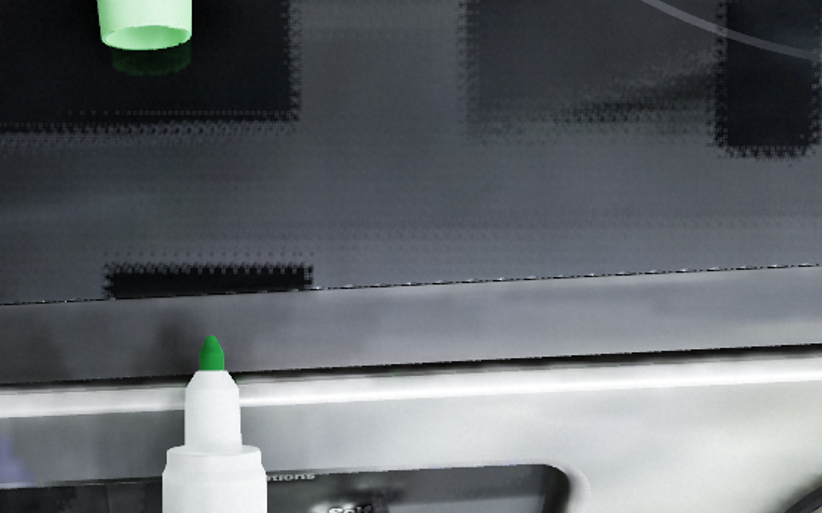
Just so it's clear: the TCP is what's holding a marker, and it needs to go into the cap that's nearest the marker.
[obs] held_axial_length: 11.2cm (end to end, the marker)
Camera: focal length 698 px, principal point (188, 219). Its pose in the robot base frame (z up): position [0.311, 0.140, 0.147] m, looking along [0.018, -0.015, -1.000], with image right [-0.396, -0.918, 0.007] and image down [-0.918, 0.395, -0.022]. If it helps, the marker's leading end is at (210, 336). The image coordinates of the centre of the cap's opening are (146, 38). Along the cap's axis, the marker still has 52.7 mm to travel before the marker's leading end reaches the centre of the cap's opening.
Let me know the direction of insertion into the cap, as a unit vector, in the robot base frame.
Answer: [0.94, -0.34, 0.00]
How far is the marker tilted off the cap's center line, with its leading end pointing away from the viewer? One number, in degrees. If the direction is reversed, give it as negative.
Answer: 10
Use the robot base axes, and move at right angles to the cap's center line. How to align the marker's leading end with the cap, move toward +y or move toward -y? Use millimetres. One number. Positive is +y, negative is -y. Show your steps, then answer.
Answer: Move to the right ≈ -8.1 mm, along [-0.34, -0.94, 0.00]
Move away from the viewer ≈ -1.5 mm, along [0.01, 0.00, -1.00]
y: -8.1 × -0.94 + -1.5 × 0.0 = 7.6 mm
=> 7.6
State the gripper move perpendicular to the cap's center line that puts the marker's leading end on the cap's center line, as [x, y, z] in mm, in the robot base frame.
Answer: [2.8, 7.6, 1.6]
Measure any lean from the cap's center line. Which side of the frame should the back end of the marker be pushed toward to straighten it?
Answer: Right
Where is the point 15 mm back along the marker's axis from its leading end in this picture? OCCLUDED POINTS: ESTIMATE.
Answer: (212, 424)
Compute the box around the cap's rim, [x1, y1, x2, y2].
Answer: [106, 26, 186, 48]
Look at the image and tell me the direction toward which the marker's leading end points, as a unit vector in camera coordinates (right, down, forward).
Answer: [-0.02, -0.98, 0.20]
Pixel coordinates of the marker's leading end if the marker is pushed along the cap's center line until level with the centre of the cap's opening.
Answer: (193, 37)
